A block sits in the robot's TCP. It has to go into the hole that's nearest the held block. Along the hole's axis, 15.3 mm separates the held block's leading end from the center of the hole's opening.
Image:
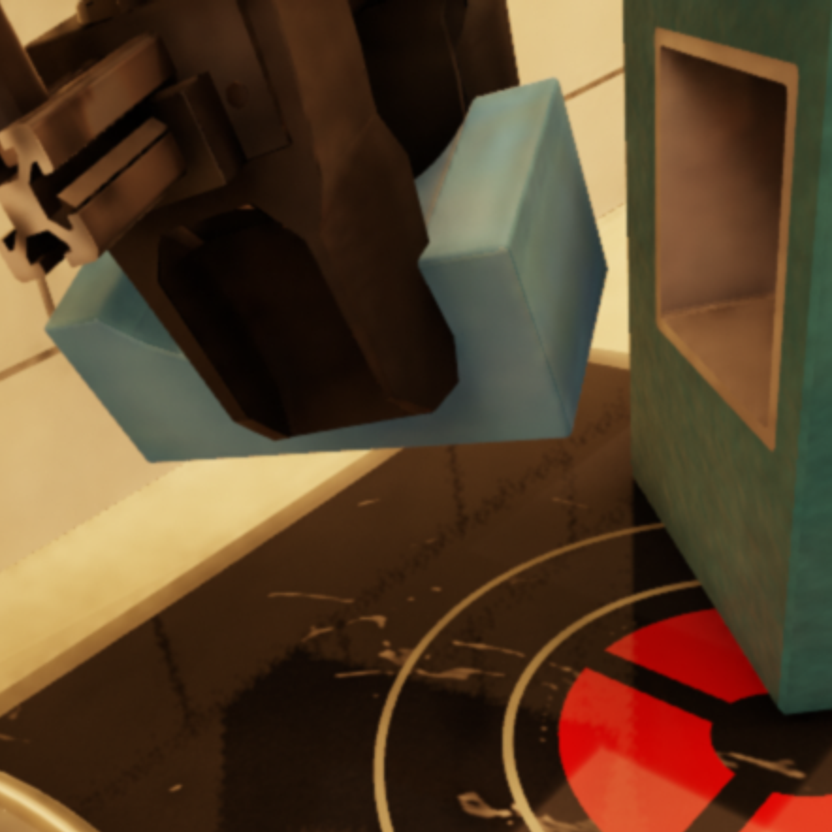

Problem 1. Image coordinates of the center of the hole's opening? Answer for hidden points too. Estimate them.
[710, 226]
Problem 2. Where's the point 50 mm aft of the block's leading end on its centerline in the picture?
[202, 318]
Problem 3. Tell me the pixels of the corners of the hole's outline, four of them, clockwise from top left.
[659, 44], [788, 85], [767, 430], [660, 318]
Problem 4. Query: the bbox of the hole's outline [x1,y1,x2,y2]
[659, 44, 788, 430]
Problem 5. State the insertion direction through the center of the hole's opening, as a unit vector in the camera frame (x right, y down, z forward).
[0.97, -0.16, -0.17]
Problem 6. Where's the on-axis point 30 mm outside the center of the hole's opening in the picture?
[431, 283]
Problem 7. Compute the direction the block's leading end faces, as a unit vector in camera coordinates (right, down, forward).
[0.82, 0.00, -0.57]
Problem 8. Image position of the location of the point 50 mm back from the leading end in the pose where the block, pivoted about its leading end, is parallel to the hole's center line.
[135, 347]
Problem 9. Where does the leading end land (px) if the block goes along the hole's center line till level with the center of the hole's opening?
[711, 230]
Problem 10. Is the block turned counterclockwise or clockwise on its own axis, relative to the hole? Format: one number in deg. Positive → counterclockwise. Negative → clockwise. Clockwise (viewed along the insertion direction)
-19
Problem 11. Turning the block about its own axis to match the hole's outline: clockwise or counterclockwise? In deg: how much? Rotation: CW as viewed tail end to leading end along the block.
counterclockwise, 19°
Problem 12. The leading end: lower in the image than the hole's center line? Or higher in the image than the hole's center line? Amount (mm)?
lower, 0.4 mm
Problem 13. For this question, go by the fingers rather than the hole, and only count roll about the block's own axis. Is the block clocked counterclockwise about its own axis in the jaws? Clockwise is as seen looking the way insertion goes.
no
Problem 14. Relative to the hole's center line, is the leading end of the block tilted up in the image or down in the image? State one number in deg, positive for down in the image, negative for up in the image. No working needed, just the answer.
2
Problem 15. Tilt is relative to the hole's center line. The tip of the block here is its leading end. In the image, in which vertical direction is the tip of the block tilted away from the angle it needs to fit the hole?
Down
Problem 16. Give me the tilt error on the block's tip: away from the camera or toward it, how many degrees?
Toward the camera, 27°
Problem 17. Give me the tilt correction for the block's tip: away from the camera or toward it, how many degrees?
Away from the camera, 27°
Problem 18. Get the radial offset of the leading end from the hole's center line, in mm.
0.4 mm
